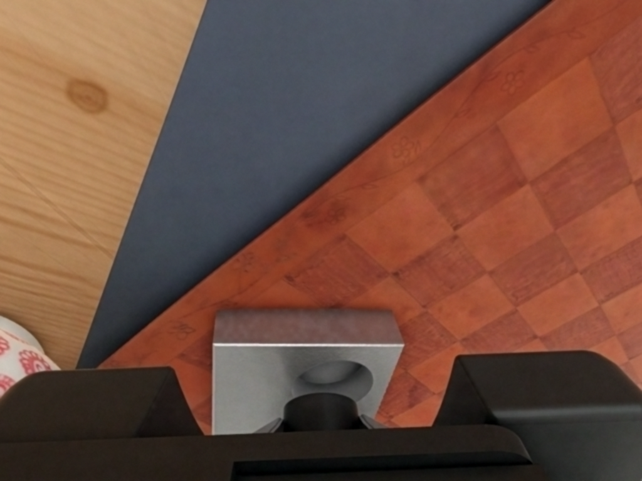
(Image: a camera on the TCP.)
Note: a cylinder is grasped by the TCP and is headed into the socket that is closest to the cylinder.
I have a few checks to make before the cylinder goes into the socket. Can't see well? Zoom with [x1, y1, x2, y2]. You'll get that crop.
[220, 300, 400, 480]
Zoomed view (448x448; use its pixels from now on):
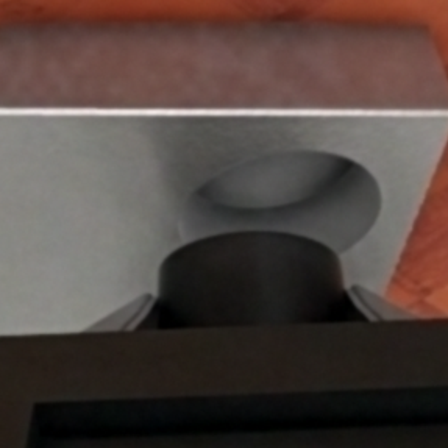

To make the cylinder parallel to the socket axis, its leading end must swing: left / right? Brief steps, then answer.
Leading end at (250, 270)
10 mm back along its center line: (252, 337)
If it were straight, that would be at (258, 332)
The difference has a component of 6.7 px left
At about 6.77 px/mm, that's 6.7 / 6.77 = 1.0 mm
Its back end leans asin(1.0 / 10) = 6° that way, so its leading end points right
=> left

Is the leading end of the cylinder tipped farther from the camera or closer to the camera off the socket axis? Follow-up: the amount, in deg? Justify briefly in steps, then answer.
If it were straight, the cylinder would be seen about 59° from end-on
It's seen about 67° from end-on
Its back end leans 67 - 59 = 8° farther from the camera, so its leading end points closer to the camera
=> 8 deg closer

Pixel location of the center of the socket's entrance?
(281, 215)

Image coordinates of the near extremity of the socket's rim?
(272, 152)

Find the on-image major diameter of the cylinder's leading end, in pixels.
185

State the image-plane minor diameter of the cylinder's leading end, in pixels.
78

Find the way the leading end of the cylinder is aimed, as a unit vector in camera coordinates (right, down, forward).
[-0.04, -0.70, 0.71]

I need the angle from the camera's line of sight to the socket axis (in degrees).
56

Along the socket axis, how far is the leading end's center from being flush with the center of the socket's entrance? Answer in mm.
8.7 mm

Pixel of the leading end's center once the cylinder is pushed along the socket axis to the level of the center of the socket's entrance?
(243, 221)
